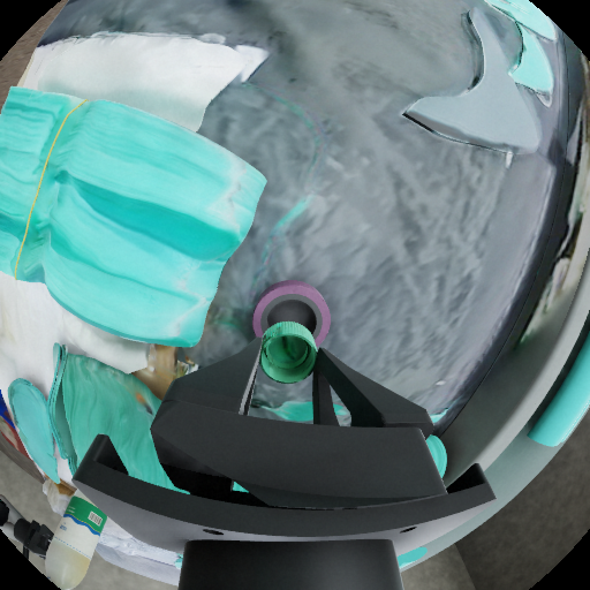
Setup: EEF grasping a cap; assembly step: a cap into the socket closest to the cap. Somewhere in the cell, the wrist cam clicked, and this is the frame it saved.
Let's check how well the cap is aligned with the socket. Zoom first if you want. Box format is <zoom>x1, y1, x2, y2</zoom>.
<zoom>230, 280, 360, 410</zoom>
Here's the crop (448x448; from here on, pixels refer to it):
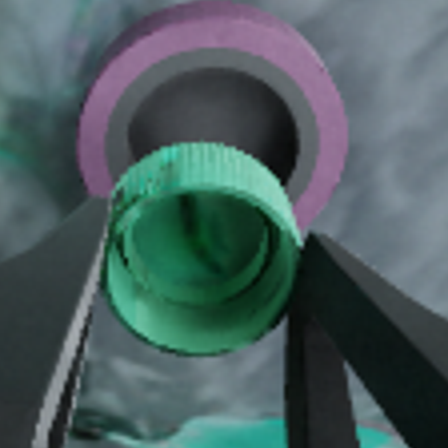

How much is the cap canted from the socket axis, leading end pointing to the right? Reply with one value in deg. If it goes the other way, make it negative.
0

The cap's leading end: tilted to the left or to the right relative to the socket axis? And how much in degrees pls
0 degrees

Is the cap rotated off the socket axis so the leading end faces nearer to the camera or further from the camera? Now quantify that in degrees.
further, 3 degrees

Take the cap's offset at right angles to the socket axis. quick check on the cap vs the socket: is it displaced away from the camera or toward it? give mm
away from the camera, 1.6 mm

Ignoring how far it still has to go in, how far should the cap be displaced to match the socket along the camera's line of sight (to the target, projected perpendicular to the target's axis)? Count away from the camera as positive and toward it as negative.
-1.6 mm
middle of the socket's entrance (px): [212, 149]
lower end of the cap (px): [197, 226]
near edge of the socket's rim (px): [204, 67]
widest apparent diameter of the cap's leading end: 187 px
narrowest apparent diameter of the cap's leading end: 166 px
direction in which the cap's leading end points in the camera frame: [-0.06, -0.25, 0.97]
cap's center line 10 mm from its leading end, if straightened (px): [200, 256]
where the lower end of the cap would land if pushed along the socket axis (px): [191, 158]
